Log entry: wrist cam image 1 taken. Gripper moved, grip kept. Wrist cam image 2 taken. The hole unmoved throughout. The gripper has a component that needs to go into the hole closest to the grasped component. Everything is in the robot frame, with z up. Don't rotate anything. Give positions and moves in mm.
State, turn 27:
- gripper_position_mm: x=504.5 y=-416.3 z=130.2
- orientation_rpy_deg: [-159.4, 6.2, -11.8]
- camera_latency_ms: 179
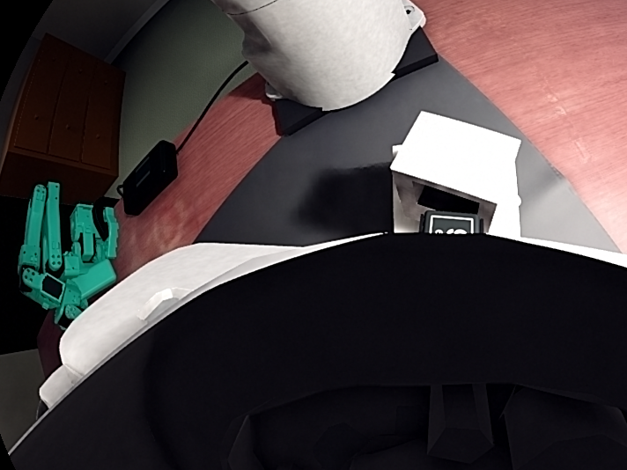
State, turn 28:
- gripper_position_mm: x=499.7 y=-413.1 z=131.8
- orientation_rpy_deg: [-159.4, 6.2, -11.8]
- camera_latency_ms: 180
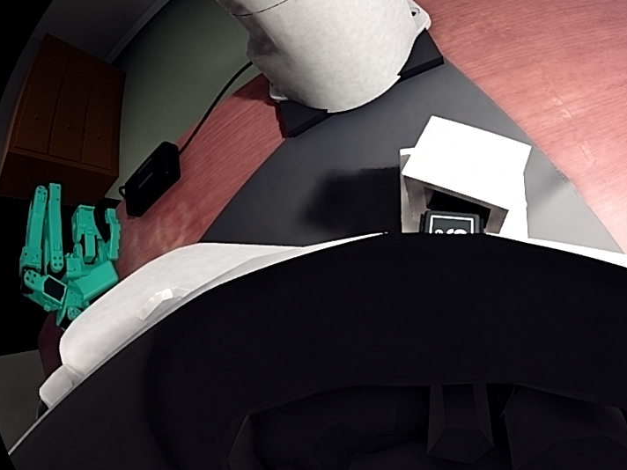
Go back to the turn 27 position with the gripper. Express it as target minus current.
x=4.8 y=-3.2 z=-1.6
